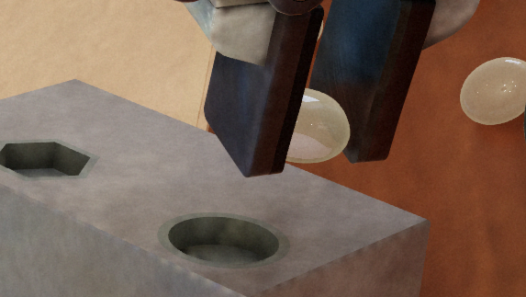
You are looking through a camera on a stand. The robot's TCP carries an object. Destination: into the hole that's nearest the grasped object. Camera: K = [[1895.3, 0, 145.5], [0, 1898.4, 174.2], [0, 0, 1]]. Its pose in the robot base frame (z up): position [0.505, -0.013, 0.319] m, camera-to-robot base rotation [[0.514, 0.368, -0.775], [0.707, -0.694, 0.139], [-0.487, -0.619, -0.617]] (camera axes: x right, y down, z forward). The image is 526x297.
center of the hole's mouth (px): (223, 239)
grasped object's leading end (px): (295, 144)
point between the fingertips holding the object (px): (294, 140)
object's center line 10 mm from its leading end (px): (303, 97)
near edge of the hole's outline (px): (220, 263)
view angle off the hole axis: 66°
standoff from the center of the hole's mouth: 20.8 mm
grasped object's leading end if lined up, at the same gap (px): (235, 139)
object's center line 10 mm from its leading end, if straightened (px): (301, 94)
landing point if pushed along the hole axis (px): (283, 244)
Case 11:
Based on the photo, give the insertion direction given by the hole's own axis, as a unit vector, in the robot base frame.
[0.00, -0.65, -0.76]
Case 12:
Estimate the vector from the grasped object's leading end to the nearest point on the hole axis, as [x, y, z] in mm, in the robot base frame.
[-6.1, -7.4, 6.3]
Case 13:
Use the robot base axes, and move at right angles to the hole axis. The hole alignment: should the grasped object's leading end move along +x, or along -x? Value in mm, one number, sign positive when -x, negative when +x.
+6.1
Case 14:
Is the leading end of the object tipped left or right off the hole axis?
left
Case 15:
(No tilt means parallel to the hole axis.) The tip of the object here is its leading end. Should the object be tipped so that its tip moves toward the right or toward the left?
Its tip should move toward the right.
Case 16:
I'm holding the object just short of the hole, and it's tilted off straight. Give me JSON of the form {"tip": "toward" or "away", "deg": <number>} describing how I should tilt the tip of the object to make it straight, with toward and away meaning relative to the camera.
{"tip": "toward", "deg": 8}
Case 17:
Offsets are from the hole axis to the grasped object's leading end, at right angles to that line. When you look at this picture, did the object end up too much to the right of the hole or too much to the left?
right
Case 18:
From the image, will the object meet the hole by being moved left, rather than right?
Yes
